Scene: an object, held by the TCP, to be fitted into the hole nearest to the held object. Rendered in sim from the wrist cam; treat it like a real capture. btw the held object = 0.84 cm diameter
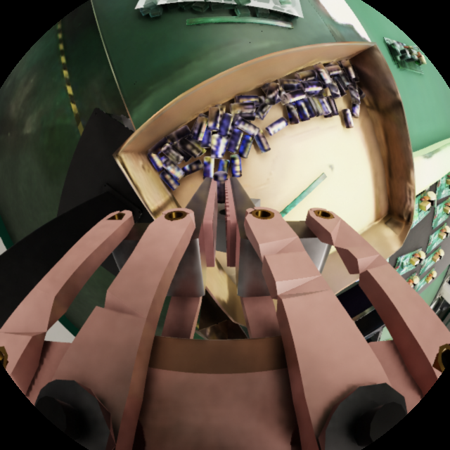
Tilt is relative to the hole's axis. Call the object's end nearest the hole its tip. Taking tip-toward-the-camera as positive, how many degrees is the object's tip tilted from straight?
-10 degrees
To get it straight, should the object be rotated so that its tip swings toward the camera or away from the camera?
Toward the camera
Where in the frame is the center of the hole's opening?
[228, 211]
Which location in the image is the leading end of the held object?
[221, 201]
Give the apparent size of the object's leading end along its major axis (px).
13 px
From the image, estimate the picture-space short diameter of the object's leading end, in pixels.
6 px
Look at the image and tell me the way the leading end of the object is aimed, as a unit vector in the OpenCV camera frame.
[0.02, 0.83, 0.56]
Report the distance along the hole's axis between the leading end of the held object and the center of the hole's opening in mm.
7.1 mm
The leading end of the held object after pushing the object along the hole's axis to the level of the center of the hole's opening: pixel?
[222, 212]
